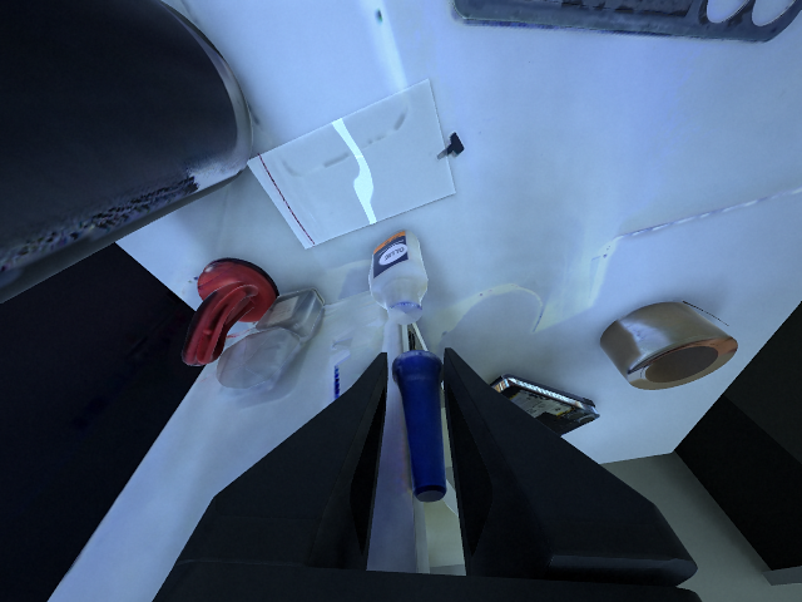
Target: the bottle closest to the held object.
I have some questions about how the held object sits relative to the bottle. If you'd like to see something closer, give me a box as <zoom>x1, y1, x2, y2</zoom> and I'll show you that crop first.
<zoom>260, 242, 620, 602</zoom>
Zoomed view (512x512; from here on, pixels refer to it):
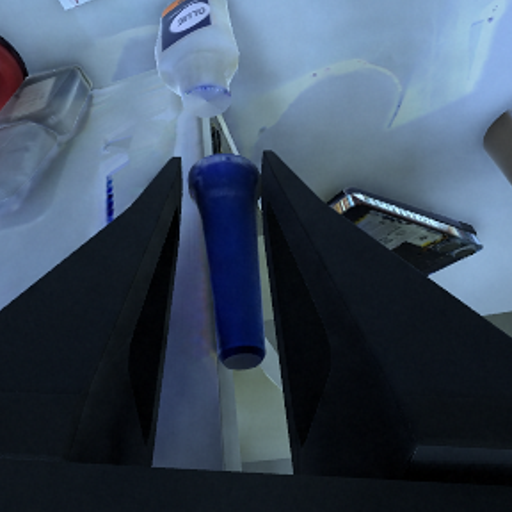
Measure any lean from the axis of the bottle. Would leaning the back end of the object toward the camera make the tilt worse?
Yes
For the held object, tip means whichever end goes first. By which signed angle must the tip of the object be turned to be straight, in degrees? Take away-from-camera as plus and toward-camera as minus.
-6°
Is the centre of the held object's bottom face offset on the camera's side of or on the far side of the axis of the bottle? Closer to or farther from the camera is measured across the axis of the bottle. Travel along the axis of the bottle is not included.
Far side
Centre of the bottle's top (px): (206,101)
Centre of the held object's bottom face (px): (223,177)
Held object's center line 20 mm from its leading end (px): (230,234)
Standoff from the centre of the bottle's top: 28 mm
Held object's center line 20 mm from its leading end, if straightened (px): (230,238)
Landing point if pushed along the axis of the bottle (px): (216,115)
